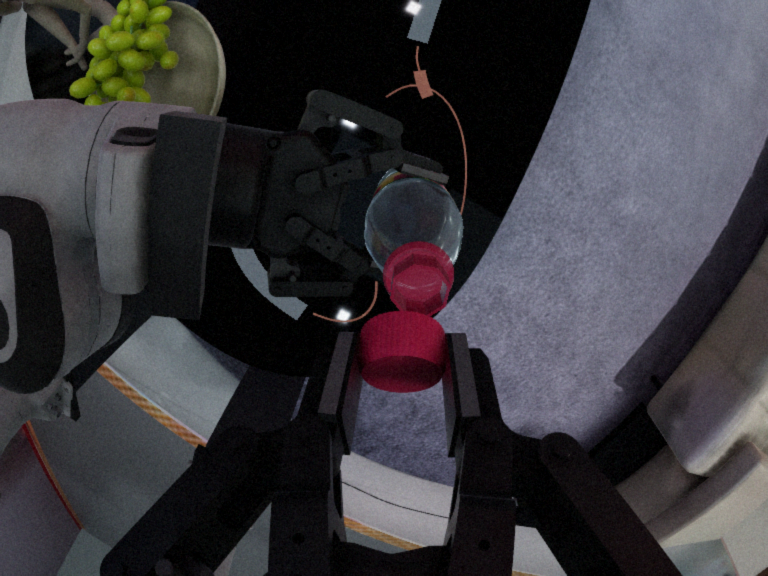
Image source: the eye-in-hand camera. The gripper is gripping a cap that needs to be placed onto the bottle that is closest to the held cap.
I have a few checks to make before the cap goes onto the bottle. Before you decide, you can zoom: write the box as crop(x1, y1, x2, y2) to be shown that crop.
crop(320, 240, 500, 420)
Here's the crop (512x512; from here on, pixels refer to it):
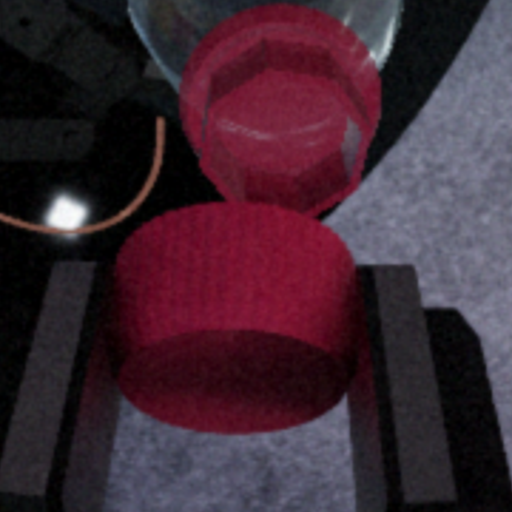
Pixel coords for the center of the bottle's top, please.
(284, 149)
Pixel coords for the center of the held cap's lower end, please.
(235, 274)
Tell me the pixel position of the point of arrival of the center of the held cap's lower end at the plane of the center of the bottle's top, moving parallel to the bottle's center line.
(236, 192)
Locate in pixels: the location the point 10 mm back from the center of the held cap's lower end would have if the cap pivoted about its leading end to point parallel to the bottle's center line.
(234, 321)
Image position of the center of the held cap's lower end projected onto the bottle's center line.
(291, 227)
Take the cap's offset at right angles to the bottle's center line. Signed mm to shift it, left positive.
-7 mm
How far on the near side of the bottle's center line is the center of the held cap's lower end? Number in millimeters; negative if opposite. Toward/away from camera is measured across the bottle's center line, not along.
-7
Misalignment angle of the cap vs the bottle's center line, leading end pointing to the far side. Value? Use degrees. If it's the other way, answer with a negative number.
-22.5
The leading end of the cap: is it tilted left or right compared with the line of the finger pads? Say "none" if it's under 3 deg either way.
none
